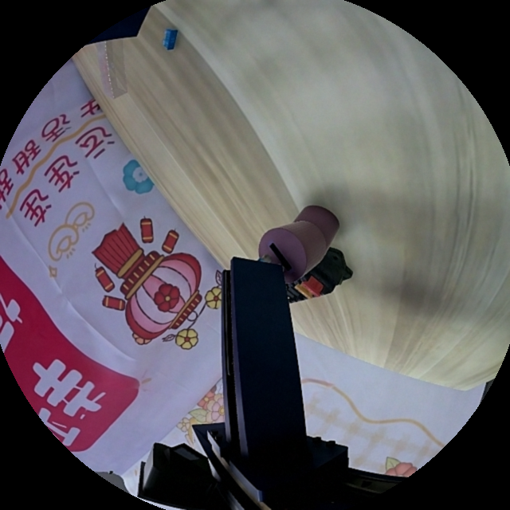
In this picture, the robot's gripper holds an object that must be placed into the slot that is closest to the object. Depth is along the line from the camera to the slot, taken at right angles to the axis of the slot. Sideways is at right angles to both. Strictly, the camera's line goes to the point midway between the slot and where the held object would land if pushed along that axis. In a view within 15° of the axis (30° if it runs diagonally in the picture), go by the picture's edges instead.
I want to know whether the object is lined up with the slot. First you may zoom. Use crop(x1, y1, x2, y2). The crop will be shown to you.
crop(220, 220, 320, 320)
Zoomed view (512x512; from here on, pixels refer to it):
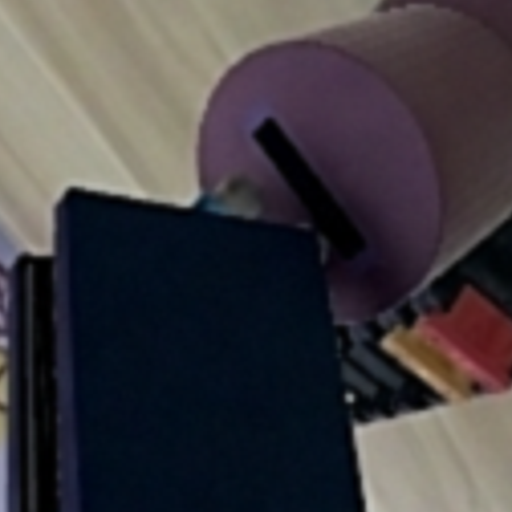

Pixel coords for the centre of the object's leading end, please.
(283, 206)

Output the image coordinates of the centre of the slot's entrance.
(308, 188)

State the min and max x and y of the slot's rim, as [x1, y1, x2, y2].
[251, 114, 368, 262]

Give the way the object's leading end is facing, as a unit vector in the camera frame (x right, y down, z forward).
[0.46, -0.61, 0.65]

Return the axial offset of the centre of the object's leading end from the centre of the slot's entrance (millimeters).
2.4

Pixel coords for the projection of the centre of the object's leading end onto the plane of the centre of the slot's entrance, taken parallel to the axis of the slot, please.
(295, 200)

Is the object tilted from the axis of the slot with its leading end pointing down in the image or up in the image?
up

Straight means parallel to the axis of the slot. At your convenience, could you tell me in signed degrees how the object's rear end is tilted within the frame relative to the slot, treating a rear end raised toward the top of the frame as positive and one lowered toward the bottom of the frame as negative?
-22.1°

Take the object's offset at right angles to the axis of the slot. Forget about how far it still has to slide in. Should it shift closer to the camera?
Yes

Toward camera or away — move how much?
2.5 mm toward the camera.
